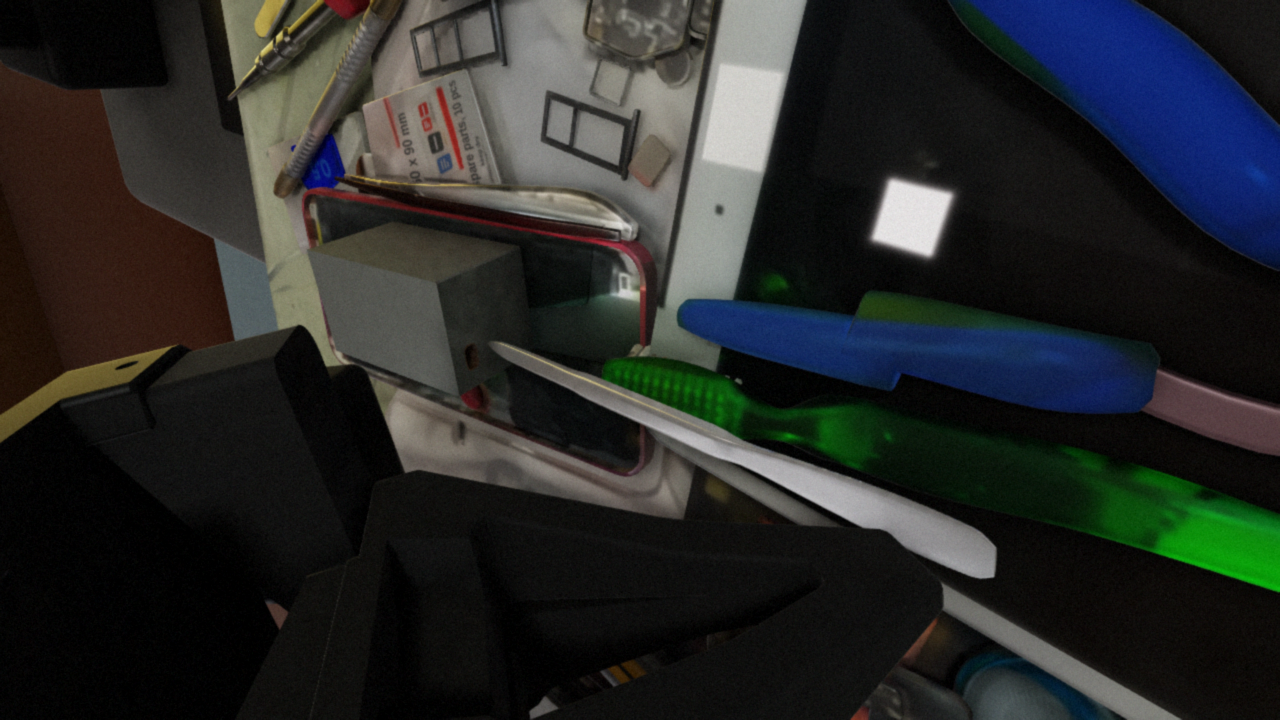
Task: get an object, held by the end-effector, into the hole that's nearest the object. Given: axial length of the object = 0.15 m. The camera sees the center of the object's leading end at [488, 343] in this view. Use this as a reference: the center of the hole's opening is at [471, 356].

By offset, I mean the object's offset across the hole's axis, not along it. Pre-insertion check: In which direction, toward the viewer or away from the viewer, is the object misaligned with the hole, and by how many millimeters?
Away from the viewer, 4 mm

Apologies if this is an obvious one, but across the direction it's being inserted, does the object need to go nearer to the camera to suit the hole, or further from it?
nearer

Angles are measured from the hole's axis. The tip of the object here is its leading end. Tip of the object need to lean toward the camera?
Yes

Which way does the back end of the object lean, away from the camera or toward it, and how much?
Toward the camera, 18 degrees.

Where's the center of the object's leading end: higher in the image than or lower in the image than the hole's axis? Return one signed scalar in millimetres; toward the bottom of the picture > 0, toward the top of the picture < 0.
-5
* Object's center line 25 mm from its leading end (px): [529, 361]
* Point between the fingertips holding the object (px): [917, 564]
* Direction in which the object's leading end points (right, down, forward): [-0.62, -0.21, 0.75]
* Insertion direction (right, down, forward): [-0.83, -0.23, 0.52]
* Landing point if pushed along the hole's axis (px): [486, 342]
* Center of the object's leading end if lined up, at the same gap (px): [474, 357]
